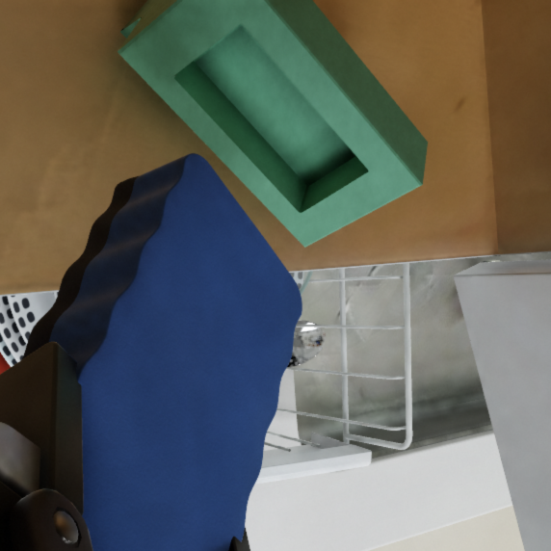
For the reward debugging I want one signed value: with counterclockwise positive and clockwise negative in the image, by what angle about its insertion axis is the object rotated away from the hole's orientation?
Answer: -10°
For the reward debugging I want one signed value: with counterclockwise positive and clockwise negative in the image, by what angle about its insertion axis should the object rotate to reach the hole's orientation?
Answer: 10°
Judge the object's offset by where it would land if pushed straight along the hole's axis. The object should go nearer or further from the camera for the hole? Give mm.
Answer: Nearer, 2.2 mm.
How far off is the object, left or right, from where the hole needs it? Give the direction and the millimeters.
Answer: 2.9 mm left
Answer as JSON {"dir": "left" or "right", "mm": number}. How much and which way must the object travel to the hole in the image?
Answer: {"dir": "right", "mm": 2.9}
